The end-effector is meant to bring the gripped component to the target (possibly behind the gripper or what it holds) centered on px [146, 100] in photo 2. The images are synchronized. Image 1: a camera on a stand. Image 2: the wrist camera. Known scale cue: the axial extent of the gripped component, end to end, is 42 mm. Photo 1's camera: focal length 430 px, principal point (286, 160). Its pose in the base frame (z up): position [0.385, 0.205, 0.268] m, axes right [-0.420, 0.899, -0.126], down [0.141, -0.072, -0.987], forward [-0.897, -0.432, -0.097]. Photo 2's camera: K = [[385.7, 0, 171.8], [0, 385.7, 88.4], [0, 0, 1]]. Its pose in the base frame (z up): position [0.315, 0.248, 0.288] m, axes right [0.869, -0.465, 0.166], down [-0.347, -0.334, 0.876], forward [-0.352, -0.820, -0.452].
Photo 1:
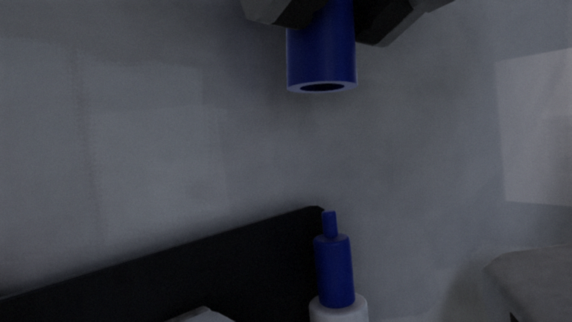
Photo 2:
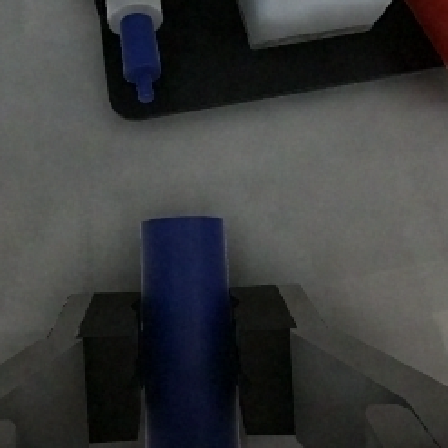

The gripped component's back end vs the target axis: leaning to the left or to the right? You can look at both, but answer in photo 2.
Left
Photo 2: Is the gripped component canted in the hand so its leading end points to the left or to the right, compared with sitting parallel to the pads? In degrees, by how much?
0°
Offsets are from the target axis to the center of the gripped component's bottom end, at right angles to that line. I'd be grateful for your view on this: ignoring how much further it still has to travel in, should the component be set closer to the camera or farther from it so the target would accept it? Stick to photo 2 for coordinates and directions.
farther
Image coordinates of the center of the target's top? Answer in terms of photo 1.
(328, 210)
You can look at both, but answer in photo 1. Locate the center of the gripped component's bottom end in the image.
(322, 87)
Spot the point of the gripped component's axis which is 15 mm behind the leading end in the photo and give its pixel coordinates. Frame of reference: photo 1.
(320, 31)
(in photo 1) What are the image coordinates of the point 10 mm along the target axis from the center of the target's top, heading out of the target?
(324, 177)
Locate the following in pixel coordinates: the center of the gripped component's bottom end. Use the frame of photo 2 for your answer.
(182, 222)
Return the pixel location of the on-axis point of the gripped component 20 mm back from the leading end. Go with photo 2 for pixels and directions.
(187, 325)
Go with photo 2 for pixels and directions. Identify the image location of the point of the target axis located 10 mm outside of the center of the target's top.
(151, 132)
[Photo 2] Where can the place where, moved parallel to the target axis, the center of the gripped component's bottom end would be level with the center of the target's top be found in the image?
(158, 86)
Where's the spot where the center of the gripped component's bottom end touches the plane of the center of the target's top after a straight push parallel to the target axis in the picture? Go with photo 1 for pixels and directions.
(337, 216)
